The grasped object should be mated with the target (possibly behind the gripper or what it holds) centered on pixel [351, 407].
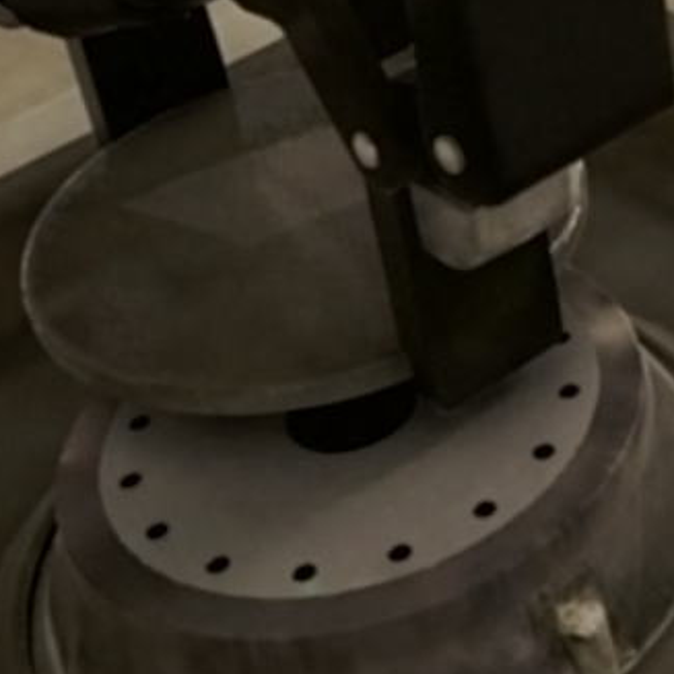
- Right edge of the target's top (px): [590, 332]
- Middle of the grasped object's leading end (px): [313, 229]
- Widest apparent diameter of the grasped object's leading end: 572 px
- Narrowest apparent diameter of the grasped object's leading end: 313 px
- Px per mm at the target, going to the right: 7.6
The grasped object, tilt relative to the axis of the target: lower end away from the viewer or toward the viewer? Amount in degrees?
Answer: Away, 1°
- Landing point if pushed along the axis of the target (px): [326, 276]
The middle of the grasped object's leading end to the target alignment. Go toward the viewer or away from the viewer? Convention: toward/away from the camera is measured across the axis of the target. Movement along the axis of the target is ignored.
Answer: Toward
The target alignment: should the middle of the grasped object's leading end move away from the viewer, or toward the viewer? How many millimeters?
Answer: Toward, 31.7 mm
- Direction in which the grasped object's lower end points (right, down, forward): [0.09, 0.84, 0.53]
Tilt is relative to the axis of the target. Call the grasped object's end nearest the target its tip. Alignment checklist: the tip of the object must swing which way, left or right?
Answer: right
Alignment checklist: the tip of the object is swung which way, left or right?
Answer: left
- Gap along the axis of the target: 8.9 mm
